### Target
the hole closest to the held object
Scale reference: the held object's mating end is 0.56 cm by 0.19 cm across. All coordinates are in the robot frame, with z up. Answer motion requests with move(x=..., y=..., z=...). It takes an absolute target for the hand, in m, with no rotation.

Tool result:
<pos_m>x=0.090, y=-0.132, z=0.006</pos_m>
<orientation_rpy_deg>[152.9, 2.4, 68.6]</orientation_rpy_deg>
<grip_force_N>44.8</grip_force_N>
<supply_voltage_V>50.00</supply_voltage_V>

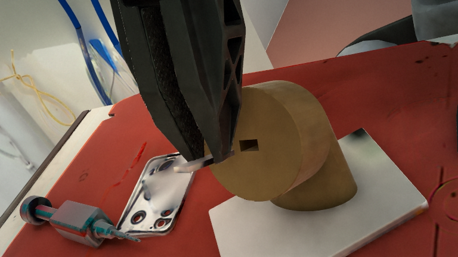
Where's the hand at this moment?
x=0.090, y=-0.132, z=0.006
